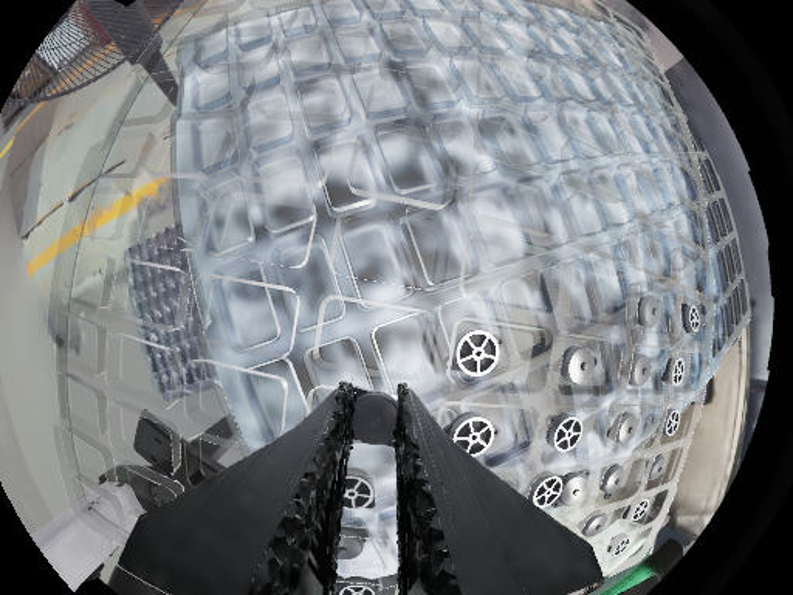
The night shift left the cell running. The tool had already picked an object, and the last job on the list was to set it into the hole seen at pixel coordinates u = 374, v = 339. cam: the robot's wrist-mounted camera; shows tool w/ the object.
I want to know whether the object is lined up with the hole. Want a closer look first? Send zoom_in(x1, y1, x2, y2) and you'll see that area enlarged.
zoom_in(210, 210, 550, 550)
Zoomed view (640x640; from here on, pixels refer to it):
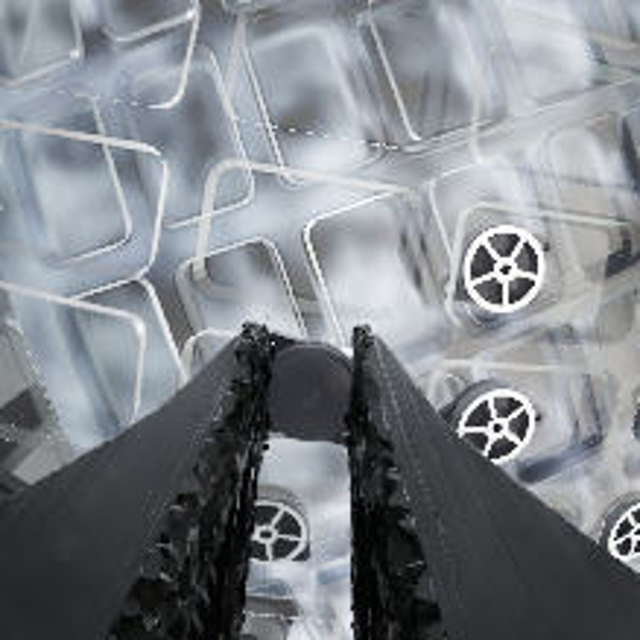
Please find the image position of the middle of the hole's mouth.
(309,243)
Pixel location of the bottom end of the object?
(309,387)
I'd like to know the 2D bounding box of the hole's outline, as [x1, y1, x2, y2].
[187, 152, 431, 327]
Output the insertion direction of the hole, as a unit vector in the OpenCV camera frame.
[-0.12, 0.06, 0.99]
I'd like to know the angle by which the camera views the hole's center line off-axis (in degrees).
5
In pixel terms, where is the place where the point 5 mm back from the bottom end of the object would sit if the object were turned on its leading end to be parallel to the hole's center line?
(311,396)
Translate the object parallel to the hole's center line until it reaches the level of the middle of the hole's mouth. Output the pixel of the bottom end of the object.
(309,385)
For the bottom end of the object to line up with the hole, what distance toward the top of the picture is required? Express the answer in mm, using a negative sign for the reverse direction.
27.3
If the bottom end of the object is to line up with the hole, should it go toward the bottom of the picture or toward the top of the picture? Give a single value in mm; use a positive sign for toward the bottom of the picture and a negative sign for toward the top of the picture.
-27.3
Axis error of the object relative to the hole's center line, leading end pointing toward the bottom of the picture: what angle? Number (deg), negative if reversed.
2
